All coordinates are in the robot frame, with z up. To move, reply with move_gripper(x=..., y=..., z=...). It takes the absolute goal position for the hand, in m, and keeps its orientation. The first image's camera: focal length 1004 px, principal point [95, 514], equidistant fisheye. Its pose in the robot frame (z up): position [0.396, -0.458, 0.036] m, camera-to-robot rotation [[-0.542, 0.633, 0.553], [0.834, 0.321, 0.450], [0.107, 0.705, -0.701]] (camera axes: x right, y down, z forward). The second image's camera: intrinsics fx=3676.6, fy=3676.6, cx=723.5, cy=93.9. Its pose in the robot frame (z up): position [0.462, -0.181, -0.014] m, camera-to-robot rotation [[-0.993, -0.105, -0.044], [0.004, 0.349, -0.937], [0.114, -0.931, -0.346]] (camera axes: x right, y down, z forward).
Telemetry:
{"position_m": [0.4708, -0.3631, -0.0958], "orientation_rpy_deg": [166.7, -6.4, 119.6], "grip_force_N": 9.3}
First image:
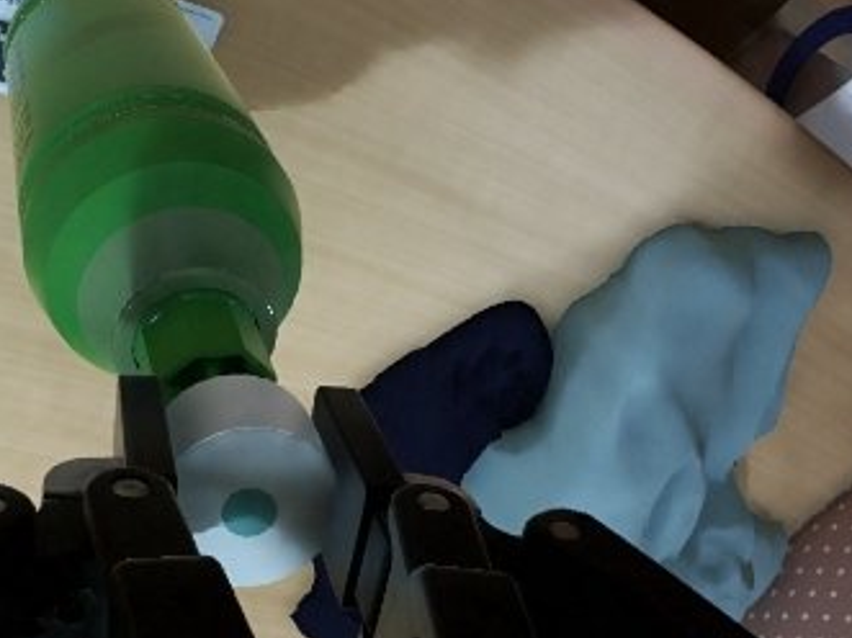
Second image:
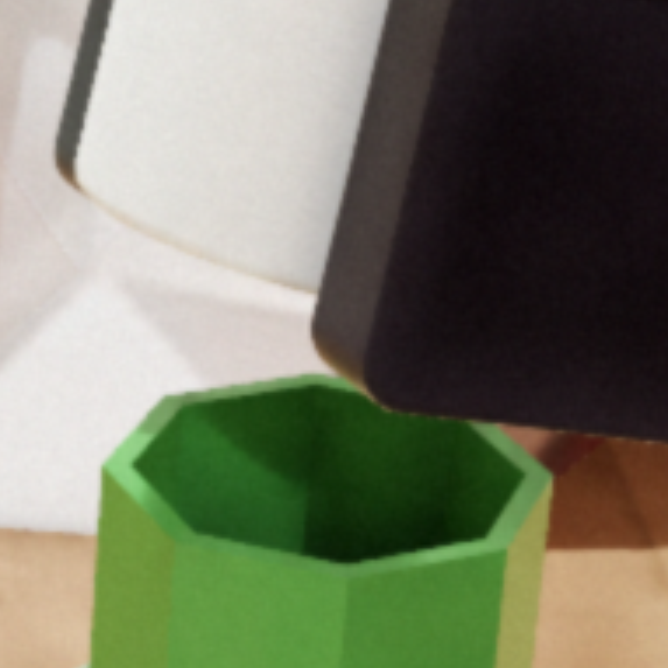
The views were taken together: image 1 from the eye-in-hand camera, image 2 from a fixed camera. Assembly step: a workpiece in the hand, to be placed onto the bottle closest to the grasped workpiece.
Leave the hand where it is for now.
move_gripper(x=0.4708, y=-0.3631, z=-0.0958)
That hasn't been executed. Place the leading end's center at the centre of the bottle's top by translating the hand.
move_gripper(x=0.4707, y=-0.3637, z=-0.1096)
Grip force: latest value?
9.3 N
